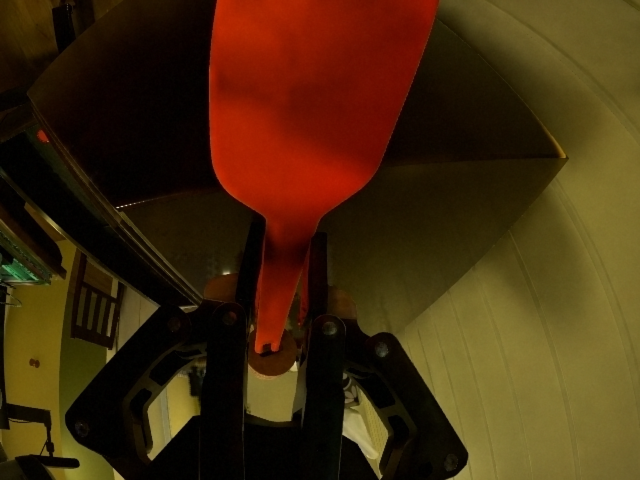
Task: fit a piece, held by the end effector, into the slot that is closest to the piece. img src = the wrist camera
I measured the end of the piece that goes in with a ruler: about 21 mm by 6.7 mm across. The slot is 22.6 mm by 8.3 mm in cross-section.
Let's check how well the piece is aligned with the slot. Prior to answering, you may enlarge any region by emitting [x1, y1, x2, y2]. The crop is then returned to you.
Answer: [220, 310, 320, 410]
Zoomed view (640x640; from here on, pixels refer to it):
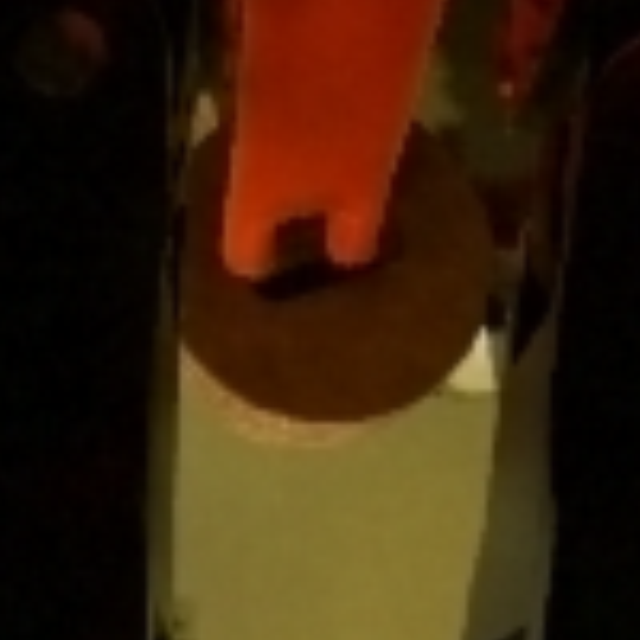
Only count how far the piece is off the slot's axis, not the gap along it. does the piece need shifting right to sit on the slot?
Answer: yes
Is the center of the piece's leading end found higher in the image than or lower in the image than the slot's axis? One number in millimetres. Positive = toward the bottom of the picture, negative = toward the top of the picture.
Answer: +0.4
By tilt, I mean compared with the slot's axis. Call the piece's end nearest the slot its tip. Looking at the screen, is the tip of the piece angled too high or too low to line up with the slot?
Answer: Too low
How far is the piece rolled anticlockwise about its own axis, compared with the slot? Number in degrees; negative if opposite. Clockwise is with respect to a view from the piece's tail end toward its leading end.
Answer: -14
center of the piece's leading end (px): [298, 252]
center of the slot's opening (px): [326, 255]
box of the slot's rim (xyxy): [248, 208, 405, 302]
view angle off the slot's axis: 11°
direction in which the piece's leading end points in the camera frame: [-0.21, 0.62, 0.76]
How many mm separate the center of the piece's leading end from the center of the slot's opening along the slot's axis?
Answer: Unclear from nearly end-on: about 0 to 25 mm. A side view would settle it.
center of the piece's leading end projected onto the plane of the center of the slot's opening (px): [296, 255]
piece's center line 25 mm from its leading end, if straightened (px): [311, 217]
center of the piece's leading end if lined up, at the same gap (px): [327, 252]
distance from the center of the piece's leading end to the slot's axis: 4.1 mm
